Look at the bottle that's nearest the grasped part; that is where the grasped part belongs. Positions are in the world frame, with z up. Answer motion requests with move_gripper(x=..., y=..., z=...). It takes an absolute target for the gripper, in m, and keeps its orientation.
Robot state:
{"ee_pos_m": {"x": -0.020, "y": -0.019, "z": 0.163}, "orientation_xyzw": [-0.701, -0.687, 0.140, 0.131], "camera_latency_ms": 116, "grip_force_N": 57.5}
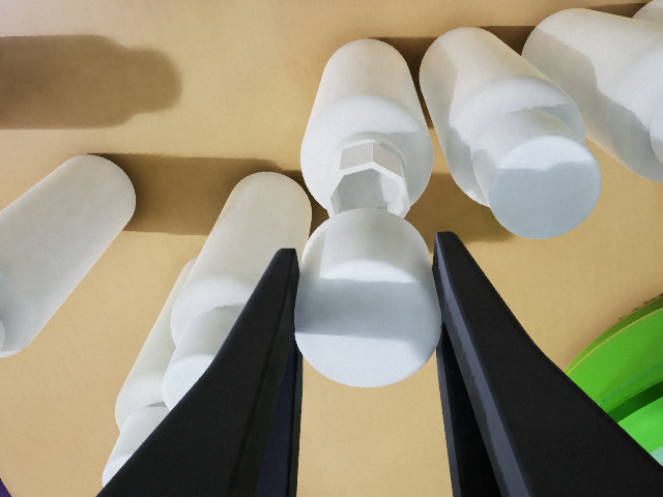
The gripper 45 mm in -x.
move_gripper(x=-0.065, y=-0.019, z=0.163)
